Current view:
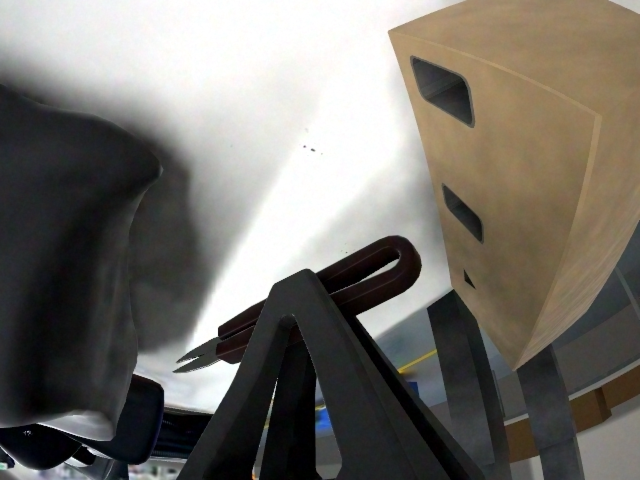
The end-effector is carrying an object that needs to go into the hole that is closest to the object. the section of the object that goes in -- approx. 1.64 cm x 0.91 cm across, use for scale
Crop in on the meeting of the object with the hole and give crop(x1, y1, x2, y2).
crop(310, 110, 560, 360)
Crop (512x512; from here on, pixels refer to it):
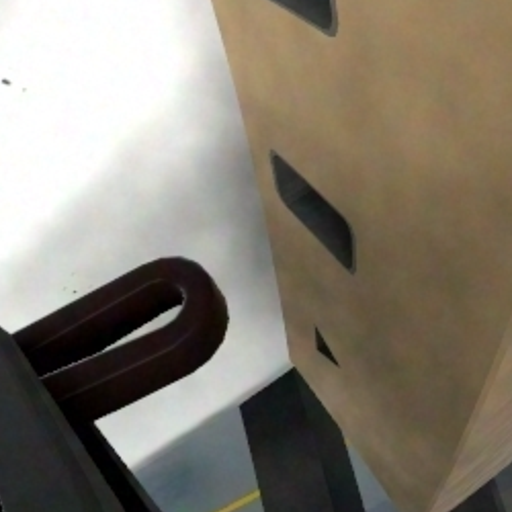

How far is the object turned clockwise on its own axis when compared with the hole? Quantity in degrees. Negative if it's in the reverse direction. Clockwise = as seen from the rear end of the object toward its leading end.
-7

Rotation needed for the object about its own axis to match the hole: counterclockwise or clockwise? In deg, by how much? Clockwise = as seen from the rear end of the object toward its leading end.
7 degrees clockwise

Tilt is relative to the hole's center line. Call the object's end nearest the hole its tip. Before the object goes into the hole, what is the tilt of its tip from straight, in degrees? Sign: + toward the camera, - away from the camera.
+14°

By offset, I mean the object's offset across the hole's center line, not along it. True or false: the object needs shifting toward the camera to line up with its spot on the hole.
False

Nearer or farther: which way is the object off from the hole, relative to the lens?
Nearer

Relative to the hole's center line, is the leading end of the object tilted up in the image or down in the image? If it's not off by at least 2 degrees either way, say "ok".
Down

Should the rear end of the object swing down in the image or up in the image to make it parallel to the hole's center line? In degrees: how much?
3 degrees down
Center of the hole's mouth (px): (312, 211)
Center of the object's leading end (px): (219, 288)
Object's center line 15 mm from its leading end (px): (123, 339)
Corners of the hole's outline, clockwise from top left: (270, 149), (351, 225), (352, 275), (280, 199)
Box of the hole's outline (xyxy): [270, 149, 352, 275]
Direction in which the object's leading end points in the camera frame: [0.82, -0.47, -0.32]
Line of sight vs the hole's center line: 70 degrees
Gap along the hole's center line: 18.6 mm
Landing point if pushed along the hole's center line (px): (328, 218)
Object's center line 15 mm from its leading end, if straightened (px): (123, 347)
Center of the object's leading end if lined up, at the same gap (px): (207, 277)
